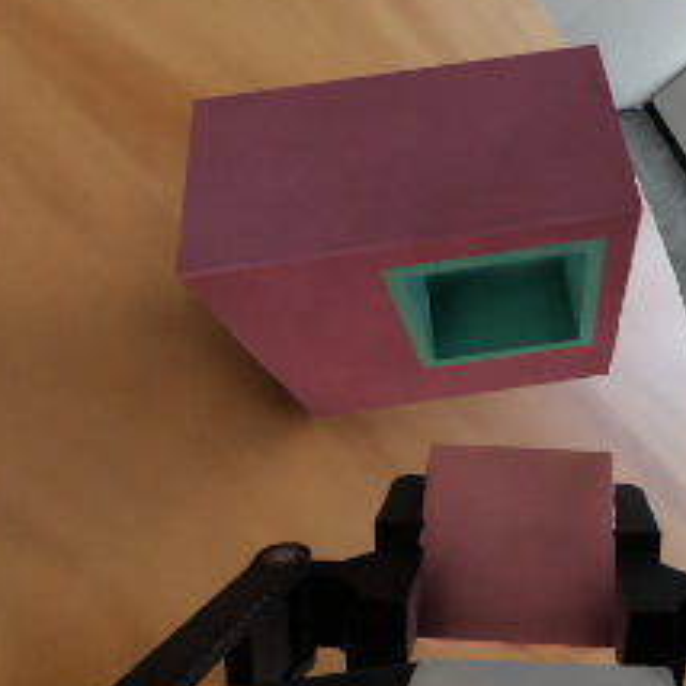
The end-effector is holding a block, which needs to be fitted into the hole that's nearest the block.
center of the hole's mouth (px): [501, 312]
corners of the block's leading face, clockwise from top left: [429, 441], [613, 450], [590, 497], [445, 490]
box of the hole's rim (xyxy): [402, 251, 586, 360]
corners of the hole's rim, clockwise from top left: [402, 277], [586, 251], [579, 339], [434, 360]
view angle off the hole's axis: 59 degrees
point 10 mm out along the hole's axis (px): [508, 357]
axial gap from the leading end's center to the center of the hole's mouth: 31 mm
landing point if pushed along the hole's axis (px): [498, 329]
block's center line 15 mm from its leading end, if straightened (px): [531, 554]
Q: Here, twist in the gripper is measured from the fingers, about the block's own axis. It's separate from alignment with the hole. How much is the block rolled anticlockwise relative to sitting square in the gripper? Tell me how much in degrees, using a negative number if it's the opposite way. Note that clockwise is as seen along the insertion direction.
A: 0
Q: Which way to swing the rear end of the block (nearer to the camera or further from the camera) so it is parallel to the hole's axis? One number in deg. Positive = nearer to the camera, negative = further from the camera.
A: -1
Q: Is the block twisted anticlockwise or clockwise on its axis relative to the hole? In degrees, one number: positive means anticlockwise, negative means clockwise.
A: -4
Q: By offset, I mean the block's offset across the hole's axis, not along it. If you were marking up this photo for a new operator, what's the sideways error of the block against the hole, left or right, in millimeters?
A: Left, 1 mm
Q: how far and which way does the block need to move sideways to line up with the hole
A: 1 mm right
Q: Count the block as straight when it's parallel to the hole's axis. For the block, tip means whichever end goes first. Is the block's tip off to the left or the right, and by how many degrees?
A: The right, 10°
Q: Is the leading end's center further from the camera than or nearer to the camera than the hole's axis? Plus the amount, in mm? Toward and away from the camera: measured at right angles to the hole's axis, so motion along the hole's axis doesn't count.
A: 6 mm further
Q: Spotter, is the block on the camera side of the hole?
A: No
